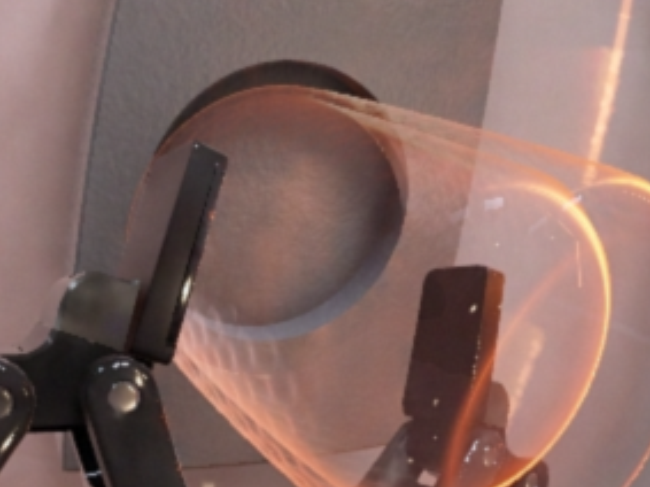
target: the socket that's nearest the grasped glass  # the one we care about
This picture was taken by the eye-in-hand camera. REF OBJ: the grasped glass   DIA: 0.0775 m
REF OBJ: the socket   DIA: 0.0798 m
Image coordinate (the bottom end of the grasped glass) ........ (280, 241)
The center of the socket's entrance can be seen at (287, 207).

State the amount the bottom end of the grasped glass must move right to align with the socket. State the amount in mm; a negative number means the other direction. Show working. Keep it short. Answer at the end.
Leading end at (280, 241), socket at (287, 207)
Gap along the axis ≈ 13.2 mm
Pushed straight in, it lands at (259, 226)
Its miss has a component of 28.3 px left
Scale that way ≈ 3.45 px/mm
Offset = 28.3 / 3.45 = 8.2 mm
Answer: 8.2

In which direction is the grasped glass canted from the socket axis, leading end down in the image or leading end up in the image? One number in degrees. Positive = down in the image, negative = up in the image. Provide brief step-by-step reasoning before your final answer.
Leading end at (280, 241)
50 mm back along its center line: (397, 308)
If it were straight, that would be at (394, 319)
The difference has a component of 10.3 px up in the image
At about 4.89 px/mm, that's 10.3 / 4.89 = 2.1 mm
Its rear end leans asin(2.1 / 50) = 2° that way, so its leading end points down in the image
Answer: 2

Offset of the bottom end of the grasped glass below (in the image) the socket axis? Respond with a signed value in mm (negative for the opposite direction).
4.3

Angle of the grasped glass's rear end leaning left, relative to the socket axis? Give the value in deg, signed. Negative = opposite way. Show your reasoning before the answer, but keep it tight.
Leading end at (280, 241)
50 mm back along its center line: (397, 308)
If it were straight, that would be at (394, 319)
The difference has a component of 2.7 px right
At about 4.77 px/mm, that's 2.7 / 4.77 = 0.6 mm
Its rear end leans asin(0.6 / 50) = 1° that way, so its leading end points left
Answer: -1

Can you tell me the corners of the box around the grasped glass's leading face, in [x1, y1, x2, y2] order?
[124, 85, 406, 380]

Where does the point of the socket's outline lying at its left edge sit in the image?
(141, 224)
